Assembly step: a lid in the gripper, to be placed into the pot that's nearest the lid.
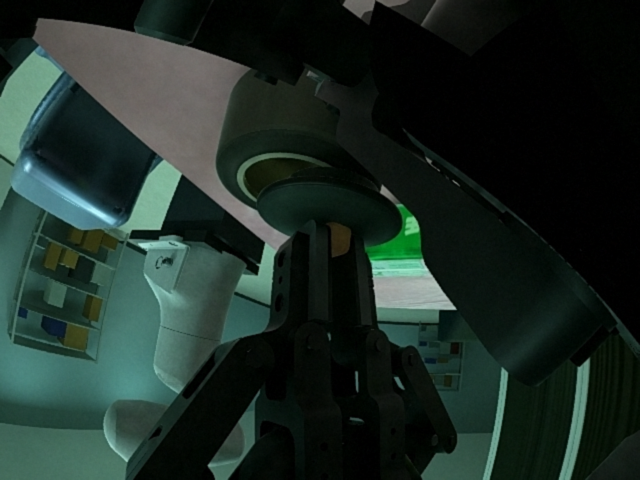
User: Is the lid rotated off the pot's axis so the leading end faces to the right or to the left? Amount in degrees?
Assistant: right, 1°
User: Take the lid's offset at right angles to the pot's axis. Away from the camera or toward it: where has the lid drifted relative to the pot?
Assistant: Toward it
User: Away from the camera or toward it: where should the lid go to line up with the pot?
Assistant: Away from it
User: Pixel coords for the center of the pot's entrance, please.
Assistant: (294, 190)
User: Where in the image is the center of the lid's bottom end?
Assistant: (332, 195)
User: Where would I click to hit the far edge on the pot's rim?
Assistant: (292, 213)
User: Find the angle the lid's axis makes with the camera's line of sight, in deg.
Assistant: 61°
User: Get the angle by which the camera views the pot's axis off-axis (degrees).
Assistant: 60°
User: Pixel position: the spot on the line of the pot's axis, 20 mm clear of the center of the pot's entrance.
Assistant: (287, 226)
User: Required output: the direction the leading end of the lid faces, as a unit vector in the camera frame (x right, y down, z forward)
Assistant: [0.16, -0.93, 0.34]
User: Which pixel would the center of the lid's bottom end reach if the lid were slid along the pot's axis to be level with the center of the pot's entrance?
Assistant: (335, 176)
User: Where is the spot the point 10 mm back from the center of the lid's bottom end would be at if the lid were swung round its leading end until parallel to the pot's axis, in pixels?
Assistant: (329, 215)
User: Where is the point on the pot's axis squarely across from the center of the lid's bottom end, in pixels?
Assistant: (290, 207)
